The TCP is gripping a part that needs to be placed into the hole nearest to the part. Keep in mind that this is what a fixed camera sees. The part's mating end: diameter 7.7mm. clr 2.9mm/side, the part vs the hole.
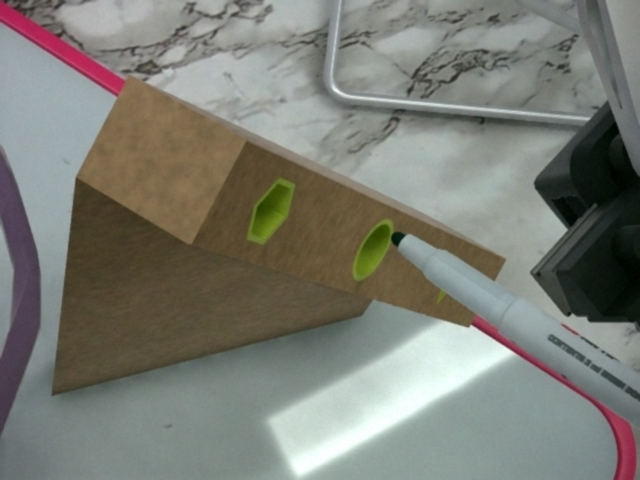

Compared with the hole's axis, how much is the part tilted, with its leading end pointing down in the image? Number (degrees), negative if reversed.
-4
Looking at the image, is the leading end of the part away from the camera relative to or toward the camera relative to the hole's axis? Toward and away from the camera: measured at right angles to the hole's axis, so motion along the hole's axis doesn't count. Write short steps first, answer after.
Leading end at [392, 234], hole at [373, 249]
Gap along the axis ≈ 4.6 mm
Pushed straight in, it lands at [376, 225]
Its miss has a component of 8.9 px toward the camera
Scale that way ≈ 1.6 px/mm
Offset = 8.9 / 1.6 = 5.6 mm
So: toward
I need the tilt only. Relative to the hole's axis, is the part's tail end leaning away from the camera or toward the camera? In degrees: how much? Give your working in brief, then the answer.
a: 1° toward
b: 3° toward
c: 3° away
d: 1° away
If it were straight, the part would be seen about 69° from end-on
It's seen about 66° from end-on
Its tail end leans 69 - 66 = 3° toward the camera, so its leading end points away from the camera
So: b
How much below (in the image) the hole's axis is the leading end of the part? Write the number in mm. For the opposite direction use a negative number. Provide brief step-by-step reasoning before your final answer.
Leading end at [392, 234], hole at [373, 249]
Gap along the axis ≈ 4.6 mm
Pushed straight in, it lands at [376, 225]
Its miss has a component of 22.6 px up in the image
Scale that way ≈ 4.28 px/mm
Offset = 22.6 / 4.28 = 5.3 mm
So: -5.3
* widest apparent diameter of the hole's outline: 57 px
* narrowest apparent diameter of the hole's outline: 21 px
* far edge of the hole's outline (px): [382, 255]
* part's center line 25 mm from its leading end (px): [476, 291]
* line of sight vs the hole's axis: 68°
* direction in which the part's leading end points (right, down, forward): [-0.74, -0.51, 0.44]
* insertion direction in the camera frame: [-0.80, -0.46, 0.40]
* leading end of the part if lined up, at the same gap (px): [388, 258]
